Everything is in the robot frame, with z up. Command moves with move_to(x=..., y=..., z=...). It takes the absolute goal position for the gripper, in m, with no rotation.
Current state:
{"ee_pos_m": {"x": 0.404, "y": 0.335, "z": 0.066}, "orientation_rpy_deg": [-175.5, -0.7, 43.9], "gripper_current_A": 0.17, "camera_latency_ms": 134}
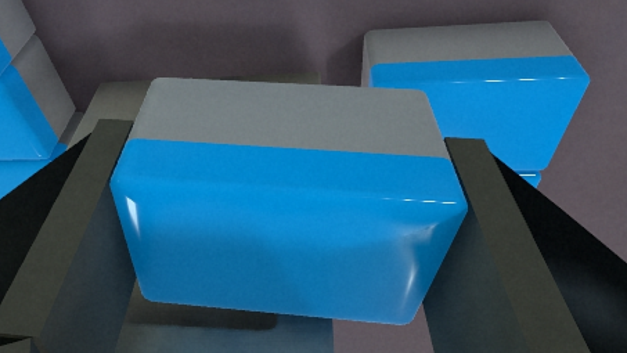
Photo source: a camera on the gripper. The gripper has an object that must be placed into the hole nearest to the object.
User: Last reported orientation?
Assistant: [-175.5, -0.7, 43.9]
